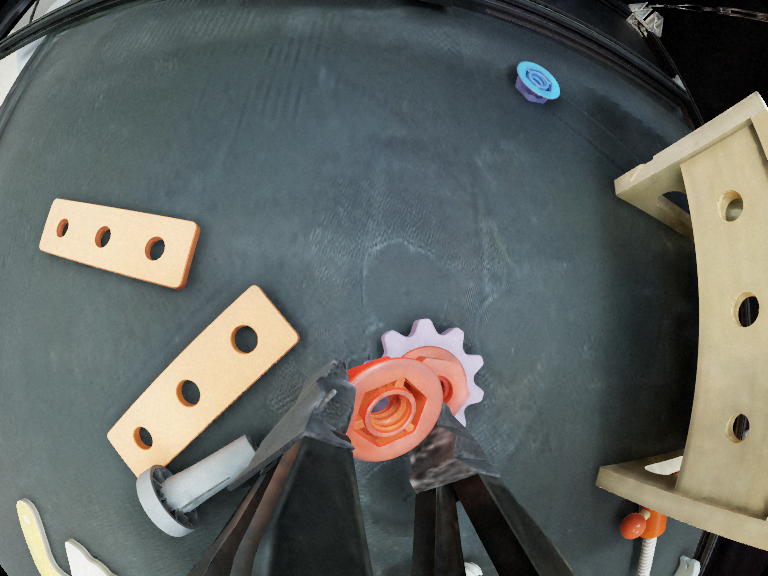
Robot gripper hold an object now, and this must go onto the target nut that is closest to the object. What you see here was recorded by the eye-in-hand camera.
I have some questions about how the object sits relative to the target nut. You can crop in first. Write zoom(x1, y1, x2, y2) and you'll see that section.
zoom(190, 200, 530, 540)
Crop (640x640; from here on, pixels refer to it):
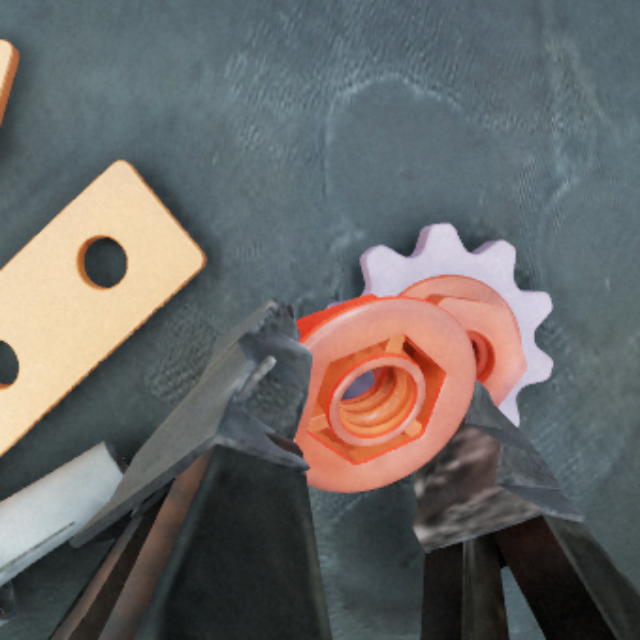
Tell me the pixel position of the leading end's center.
[348, 366]
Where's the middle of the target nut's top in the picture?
[465, 361]
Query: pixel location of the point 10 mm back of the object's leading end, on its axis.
[372, 396]
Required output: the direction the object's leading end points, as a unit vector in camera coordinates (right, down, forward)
[-0.40, -0.18, 0.90]
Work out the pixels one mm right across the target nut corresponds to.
4.7
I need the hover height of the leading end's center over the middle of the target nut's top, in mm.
15
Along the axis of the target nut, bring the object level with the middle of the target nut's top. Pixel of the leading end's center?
[337, 353]
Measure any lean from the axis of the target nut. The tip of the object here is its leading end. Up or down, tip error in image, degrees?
Up 19°
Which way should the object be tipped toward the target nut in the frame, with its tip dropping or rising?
dropping
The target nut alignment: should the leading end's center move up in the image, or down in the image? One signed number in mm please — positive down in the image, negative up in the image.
+3
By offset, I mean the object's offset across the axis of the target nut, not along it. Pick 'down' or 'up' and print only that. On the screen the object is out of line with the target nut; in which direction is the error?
up
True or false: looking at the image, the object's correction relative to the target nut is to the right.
True
